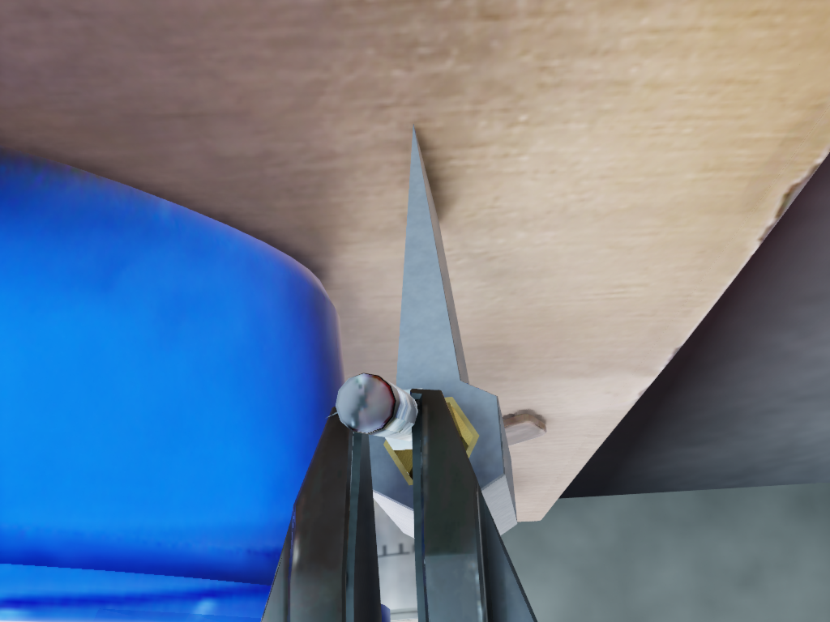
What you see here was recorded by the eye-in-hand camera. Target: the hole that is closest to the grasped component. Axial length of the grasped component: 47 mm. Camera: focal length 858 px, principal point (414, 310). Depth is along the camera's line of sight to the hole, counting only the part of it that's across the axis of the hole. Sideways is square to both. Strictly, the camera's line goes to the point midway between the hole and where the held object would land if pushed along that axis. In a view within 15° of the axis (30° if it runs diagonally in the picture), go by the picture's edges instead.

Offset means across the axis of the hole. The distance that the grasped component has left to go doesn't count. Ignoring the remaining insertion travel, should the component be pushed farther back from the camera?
No.
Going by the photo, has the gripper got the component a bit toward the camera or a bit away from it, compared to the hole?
A bit away from the camera, 2 mm.
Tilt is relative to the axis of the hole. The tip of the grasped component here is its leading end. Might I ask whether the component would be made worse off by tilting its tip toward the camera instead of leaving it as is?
No
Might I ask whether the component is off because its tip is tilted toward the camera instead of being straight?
No
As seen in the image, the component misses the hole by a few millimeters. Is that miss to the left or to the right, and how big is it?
To the left, 2 mm
